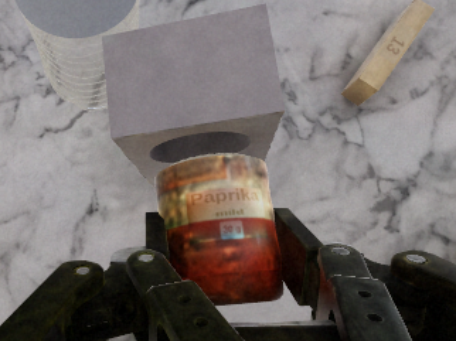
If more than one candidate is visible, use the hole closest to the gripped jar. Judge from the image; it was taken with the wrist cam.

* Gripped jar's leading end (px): (208, 167)
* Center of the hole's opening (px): (199, 149)
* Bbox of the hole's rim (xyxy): [149, 131, 250, 163]
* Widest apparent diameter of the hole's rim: 102 px
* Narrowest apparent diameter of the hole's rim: 28 px
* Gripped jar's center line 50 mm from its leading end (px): (225, 292)
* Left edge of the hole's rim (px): (149, 156)
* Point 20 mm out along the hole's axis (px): (205, 191)
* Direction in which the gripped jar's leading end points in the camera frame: [-0.08, -0.96, 0.26]
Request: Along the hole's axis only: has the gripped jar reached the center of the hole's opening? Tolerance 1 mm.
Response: No
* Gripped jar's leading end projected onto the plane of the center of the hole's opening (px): (204, 136)
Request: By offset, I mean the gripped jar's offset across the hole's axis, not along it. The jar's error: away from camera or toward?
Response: Toward the camera.
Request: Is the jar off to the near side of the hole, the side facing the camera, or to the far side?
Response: near
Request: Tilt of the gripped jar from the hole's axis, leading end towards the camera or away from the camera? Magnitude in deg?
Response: Away, 4 degrees
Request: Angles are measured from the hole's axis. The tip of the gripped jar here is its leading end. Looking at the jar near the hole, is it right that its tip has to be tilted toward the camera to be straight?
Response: Yes
